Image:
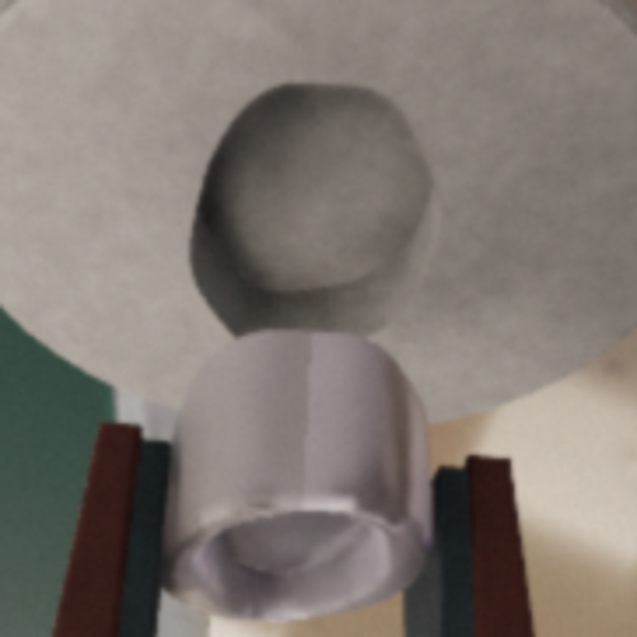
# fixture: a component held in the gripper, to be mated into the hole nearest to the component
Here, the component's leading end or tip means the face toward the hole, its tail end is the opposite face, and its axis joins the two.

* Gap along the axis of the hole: 28.1 mm
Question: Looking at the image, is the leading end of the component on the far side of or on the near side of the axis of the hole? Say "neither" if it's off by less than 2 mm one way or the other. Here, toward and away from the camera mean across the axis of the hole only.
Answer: neither
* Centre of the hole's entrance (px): (311, 240)
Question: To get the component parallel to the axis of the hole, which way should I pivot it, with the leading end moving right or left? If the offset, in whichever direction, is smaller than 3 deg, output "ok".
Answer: ok
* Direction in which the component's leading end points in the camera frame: [0.07, -0.93, 0.36]
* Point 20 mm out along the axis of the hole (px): (302, 379)
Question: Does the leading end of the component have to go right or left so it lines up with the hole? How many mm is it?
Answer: Right, 0.1 mm
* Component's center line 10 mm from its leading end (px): (293, 524)
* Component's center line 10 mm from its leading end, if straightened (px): (292, 520)
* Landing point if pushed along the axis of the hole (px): (310, 240)
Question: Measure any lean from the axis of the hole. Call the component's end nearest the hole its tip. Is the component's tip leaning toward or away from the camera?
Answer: It's leaning toward the camera.
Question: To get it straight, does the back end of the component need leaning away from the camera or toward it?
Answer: Toward the camera
